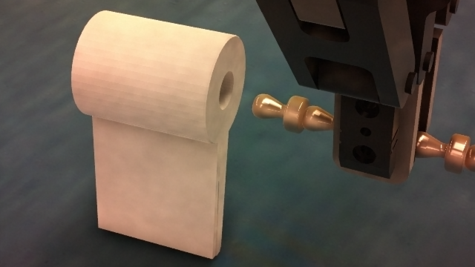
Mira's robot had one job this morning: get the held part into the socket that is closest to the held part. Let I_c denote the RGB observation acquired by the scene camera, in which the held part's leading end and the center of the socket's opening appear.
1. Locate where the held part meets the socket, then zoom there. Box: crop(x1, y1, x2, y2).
crop(180, 0, 370, 190)
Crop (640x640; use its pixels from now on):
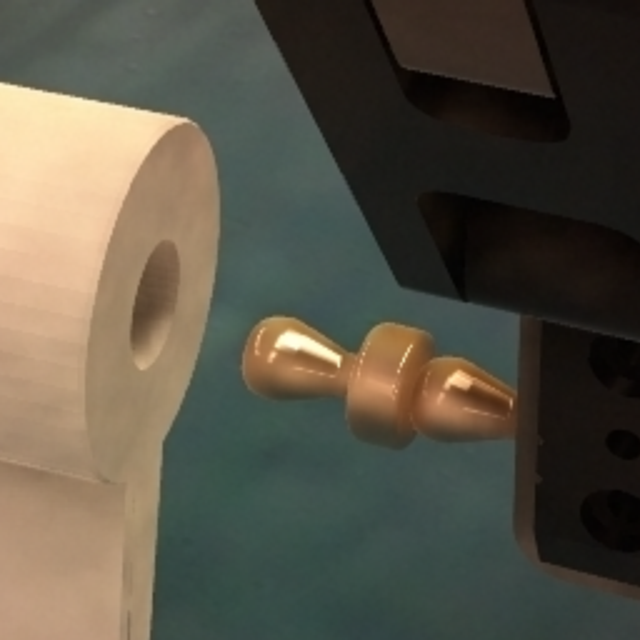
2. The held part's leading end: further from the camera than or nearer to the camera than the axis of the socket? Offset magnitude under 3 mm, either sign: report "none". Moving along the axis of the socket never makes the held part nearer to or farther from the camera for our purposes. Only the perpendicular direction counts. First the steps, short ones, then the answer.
Leading end at [251, 352], socket at [155, 304]
Gap along the axis ≈ 9.8 mm
Pushed straight in, it lands at [150, 330]
Its miss has a component of 0.4 px further from the camera
Scale that way ≈ 3.39 px/mm
Offset = 0.4 / 3.39 = 0.1 mm
Final answer: none
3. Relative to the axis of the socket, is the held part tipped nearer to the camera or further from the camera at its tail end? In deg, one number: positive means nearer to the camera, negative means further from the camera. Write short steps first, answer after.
Leading end at [251, 352]
20 mm back along its center line: [460, 403]
If it were straight, that would be at [464, 397]
The difference has a component of 2.2 px nearer to the camera
At about 2.27 px/mm, that's 2.2 / 2.27 = 1.0 mm
Its tail end leans asin(1.0 / 20) = 3° that way, so its leading end points further from the camera
Final answer: +3
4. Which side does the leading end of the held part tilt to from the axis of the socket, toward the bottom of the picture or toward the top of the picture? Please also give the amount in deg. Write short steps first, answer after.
Leading end at [251, 352]
20 mm back along its center line: [460, 403]
If it were straight, that would be at [464, 397]
The difference has a component of 6.2 px toward the bottom of the picture
At about 11.35 px/mm, that's 6.2 / 11.35 = 0.5 mm
Its tail end leans asin(0.5 / 20) = 1° that way, so its leading end points toward the top of the picture
Final answer: 1° up
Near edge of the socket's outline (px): [134, 299]
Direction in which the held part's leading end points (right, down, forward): [-0.91, -0.24, 0.33]
